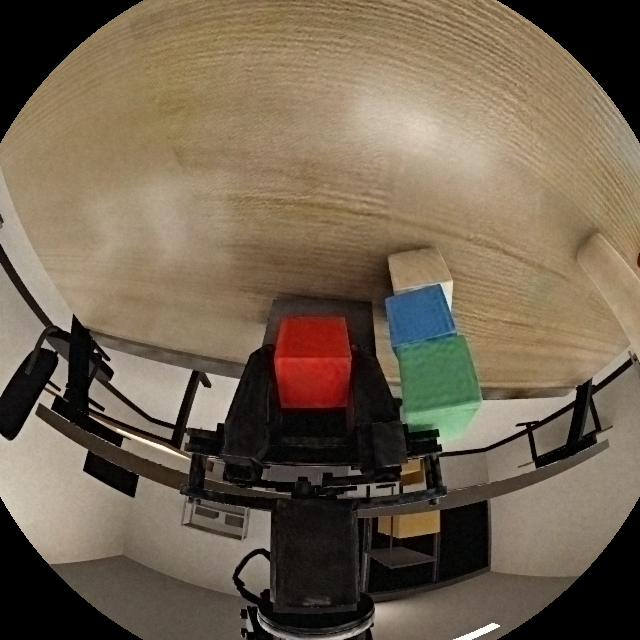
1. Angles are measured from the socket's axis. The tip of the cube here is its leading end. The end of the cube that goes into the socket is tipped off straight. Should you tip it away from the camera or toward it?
away
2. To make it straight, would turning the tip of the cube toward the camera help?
No
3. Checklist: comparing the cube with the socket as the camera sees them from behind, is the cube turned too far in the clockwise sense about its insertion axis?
No
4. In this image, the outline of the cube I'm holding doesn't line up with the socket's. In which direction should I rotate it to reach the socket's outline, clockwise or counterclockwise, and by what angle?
Clockwise, 5°.
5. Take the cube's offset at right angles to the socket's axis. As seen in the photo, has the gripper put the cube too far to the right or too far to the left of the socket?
It has put it too far to the right.
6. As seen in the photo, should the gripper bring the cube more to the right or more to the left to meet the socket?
It should bring it more to the left.
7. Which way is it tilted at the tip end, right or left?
left
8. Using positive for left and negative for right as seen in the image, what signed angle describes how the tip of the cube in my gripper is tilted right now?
4°
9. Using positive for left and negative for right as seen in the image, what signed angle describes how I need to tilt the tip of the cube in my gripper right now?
-4°
